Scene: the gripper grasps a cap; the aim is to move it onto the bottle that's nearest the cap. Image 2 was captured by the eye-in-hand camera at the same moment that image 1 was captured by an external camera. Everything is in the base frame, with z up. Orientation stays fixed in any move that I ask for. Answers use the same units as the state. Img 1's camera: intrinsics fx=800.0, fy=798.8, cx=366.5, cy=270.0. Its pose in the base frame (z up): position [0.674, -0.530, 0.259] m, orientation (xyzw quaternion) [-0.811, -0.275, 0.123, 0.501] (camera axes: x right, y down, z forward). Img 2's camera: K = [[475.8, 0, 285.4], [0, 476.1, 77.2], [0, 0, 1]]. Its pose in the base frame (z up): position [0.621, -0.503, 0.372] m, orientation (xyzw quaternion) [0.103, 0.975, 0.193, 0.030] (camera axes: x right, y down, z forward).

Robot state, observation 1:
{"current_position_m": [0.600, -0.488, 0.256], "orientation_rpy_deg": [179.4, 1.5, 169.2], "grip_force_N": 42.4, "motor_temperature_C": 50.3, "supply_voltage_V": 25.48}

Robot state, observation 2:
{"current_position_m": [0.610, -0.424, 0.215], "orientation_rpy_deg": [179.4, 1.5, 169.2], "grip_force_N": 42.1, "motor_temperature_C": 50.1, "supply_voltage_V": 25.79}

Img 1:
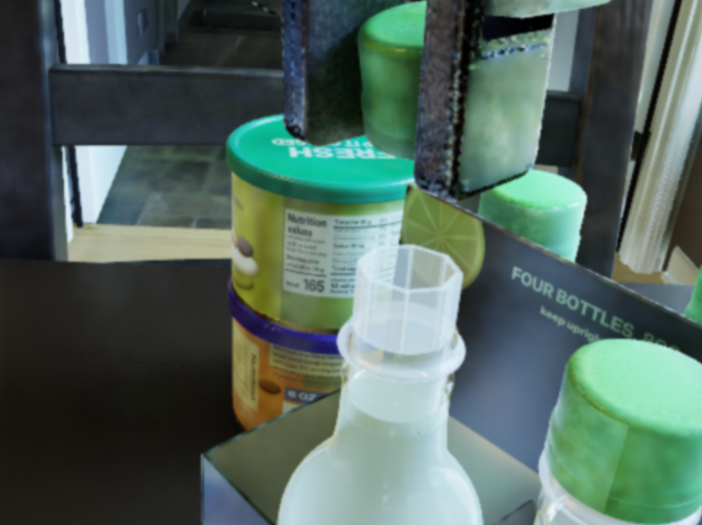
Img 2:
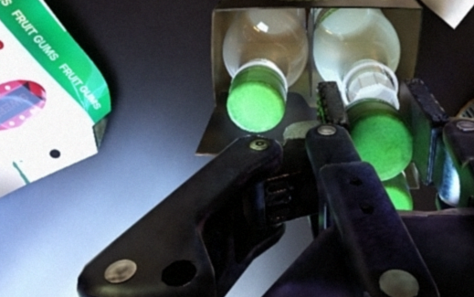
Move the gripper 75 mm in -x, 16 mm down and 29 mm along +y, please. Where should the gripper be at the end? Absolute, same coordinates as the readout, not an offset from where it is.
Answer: [0.535, -0.395, 0.199]
